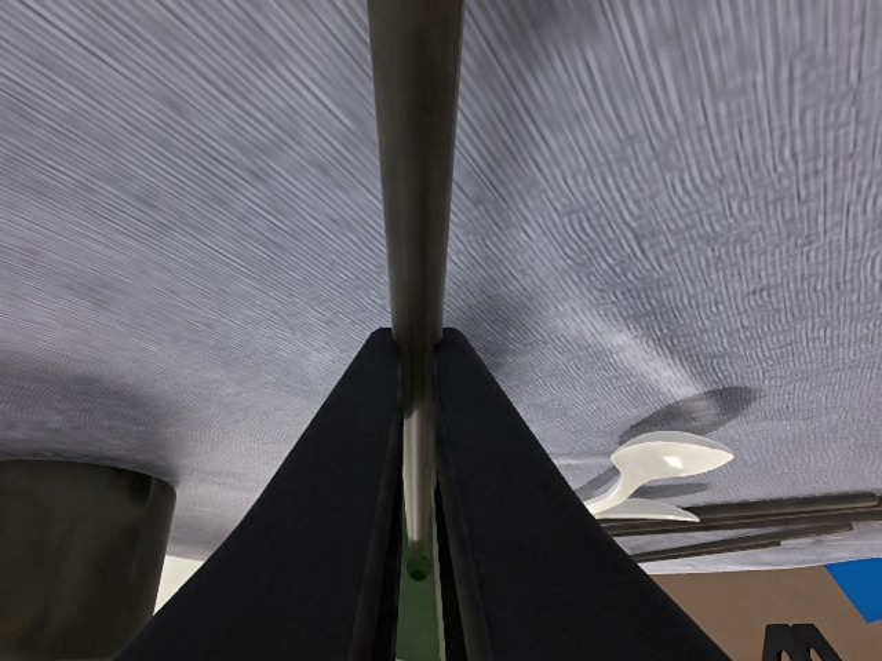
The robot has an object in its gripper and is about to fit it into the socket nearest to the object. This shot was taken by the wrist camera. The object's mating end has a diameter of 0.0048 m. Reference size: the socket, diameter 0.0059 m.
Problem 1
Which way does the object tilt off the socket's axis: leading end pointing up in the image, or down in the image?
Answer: down
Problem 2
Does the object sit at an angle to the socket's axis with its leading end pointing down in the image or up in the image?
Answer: down
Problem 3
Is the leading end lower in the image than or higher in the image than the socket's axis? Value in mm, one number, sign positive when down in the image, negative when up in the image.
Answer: -4
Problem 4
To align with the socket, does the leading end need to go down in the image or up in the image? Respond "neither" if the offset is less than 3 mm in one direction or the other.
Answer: down
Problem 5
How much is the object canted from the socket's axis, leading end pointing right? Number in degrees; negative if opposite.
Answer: 1
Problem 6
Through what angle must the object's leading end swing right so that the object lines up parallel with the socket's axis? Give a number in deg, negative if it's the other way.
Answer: -1
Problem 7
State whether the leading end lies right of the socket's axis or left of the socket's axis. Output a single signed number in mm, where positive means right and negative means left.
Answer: 0
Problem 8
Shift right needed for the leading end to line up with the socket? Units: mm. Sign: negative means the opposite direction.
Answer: 0
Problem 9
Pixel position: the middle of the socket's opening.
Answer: (418,567)
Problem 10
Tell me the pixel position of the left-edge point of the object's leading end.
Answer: (408,546)
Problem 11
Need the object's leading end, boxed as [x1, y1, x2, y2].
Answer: [408, 537, 426, 556]
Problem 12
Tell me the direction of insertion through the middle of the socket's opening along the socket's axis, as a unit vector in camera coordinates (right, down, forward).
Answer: [-0.05, 0.50, 0.86]
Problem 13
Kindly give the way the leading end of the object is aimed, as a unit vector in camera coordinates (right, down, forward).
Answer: [-0.03, 0.59, 0.81]
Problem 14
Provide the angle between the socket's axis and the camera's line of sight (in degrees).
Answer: 6 degrees
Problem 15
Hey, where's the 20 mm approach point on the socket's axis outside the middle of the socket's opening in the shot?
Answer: (420,556)
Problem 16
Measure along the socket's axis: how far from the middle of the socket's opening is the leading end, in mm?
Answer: Can't tell exactly from nearly end-on: roughly 0 to 10 mm. A side view would settle it.
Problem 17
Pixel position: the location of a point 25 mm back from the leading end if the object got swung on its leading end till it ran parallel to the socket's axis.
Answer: (419,528)
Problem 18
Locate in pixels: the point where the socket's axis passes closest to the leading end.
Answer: (419,566)
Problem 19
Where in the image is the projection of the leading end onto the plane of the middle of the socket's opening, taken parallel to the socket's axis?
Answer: (417,548)
